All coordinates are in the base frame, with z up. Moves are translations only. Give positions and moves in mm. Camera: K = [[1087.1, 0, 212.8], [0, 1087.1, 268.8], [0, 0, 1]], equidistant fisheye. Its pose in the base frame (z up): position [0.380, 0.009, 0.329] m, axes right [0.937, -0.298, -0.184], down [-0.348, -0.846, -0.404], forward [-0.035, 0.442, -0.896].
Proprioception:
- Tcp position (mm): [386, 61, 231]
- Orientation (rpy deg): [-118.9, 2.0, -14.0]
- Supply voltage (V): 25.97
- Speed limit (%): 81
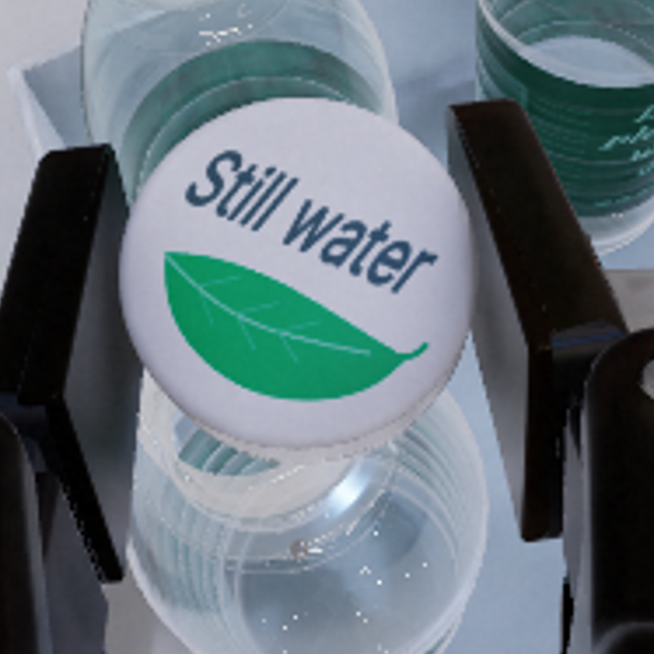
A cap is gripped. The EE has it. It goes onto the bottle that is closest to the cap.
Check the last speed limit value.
81%
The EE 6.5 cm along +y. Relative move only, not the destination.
[0, 65, 0]
